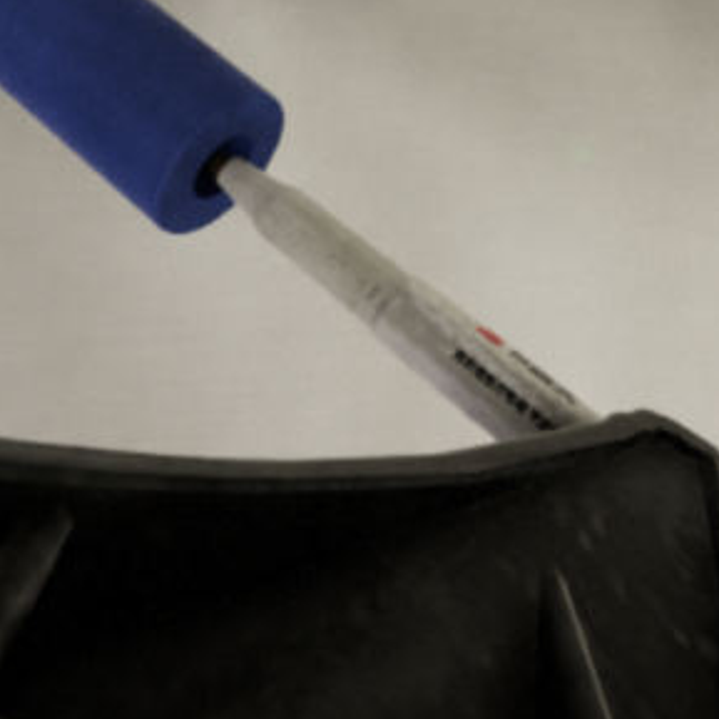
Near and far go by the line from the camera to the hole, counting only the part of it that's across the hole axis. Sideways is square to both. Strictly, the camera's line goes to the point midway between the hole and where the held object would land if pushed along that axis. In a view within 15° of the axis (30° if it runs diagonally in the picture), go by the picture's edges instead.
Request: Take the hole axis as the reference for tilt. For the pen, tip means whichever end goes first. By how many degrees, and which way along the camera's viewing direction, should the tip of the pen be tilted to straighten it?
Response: 5° away from the camera
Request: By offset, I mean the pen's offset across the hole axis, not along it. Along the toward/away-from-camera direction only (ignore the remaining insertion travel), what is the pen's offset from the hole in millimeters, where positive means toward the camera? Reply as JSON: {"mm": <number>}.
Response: {"mm": 5.6}
